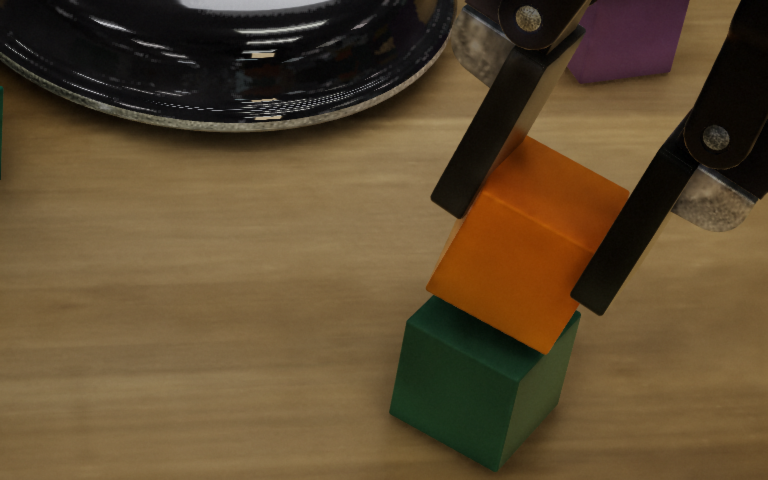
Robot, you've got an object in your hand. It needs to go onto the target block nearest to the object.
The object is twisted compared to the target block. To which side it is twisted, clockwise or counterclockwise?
Counterclockwise
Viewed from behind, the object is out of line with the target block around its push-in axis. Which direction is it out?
Counterclockwise
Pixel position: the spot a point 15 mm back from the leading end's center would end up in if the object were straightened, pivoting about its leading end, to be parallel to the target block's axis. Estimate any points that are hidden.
(512, 229)
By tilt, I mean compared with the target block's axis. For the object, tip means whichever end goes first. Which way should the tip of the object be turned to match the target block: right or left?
Right
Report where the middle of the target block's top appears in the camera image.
(495, 316)
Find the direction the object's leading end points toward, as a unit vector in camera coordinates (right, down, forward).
[-0.41, 0.72, 0.56]
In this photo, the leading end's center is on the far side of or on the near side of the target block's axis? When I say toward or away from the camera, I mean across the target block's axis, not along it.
far side
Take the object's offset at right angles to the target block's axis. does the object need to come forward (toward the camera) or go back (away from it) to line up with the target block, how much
forward, 2 mm
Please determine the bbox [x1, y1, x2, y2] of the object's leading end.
[423, 222, 570, 357]
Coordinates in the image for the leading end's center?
(499, 288)
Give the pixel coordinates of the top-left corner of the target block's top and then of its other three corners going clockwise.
(404, 320), (472, 254), (583, 312), (518, 381)
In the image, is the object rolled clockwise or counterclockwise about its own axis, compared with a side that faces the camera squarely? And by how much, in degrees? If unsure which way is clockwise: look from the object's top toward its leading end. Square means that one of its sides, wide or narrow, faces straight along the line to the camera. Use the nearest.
5° counterclockwise
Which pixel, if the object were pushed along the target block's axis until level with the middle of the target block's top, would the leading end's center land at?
(494, 308)
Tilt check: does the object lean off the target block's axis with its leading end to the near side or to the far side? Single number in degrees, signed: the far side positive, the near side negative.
-6
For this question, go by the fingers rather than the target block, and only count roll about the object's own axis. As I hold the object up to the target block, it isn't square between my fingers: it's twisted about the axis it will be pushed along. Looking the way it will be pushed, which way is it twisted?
Counterclockwise
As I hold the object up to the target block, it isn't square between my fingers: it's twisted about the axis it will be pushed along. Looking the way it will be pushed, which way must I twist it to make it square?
Clockwise
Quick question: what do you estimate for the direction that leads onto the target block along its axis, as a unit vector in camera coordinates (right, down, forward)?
[-0.14, 0.76, 0.64]
